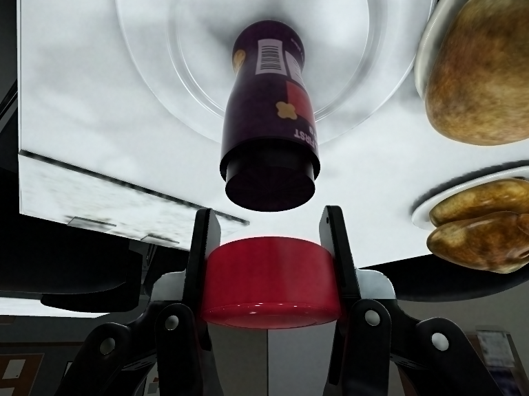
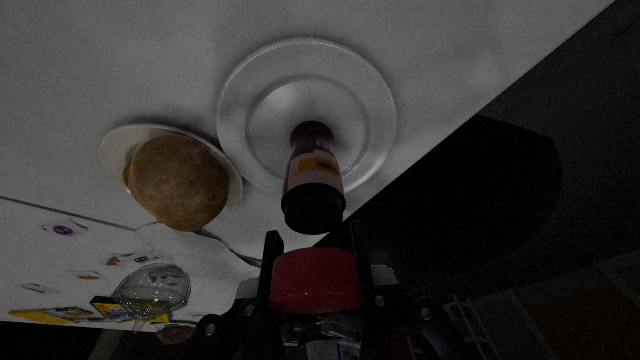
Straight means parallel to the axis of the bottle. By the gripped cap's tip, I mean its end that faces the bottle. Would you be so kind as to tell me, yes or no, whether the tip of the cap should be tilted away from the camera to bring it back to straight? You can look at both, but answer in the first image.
No

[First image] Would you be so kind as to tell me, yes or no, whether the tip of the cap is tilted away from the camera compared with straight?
Yes
